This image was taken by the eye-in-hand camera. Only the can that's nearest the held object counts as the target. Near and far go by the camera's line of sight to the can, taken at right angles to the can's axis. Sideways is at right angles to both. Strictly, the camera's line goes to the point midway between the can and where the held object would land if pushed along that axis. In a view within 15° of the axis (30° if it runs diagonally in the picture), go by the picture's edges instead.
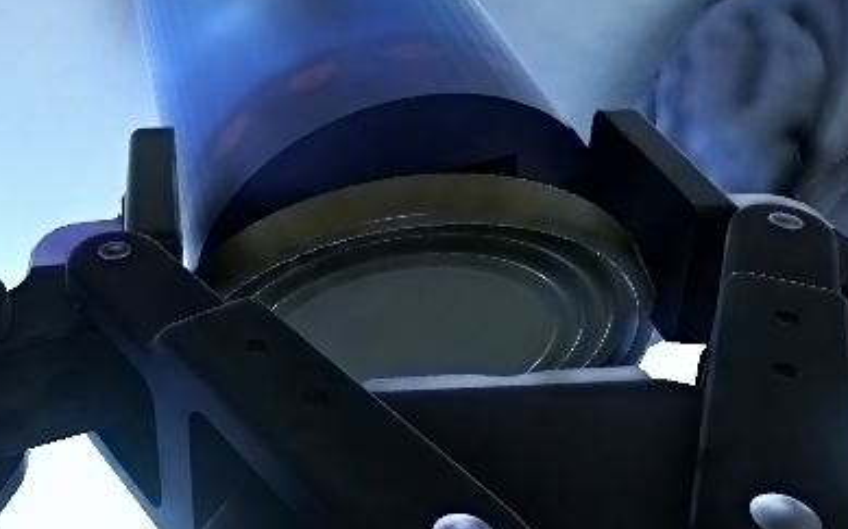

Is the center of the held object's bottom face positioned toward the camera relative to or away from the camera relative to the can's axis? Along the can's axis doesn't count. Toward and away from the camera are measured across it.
Toward
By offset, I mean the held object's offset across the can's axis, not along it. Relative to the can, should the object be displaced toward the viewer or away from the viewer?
Away from the viewer
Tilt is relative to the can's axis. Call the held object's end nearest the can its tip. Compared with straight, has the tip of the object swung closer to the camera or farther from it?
closer
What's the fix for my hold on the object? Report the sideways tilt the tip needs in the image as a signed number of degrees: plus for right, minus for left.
-9°
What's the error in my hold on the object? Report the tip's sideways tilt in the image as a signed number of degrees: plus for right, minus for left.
9°
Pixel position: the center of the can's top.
(404, 269)
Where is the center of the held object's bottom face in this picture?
(401, 328)
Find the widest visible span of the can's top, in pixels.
427
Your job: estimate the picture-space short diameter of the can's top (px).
282
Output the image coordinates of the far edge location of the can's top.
(451, 385)
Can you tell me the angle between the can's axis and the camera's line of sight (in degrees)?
49
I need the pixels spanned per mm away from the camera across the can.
3.9
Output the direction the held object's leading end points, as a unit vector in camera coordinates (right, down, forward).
[-0.07, -0.73, 0.68]
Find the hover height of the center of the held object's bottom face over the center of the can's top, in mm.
15
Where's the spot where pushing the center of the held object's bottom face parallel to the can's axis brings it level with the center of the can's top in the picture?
(374, 262)
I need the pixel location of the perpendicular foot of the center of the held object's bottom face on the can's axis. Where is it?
(432, 335)
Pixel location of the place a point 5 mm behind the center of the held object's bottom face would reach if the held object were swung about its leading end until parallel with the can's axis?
(410, 353)
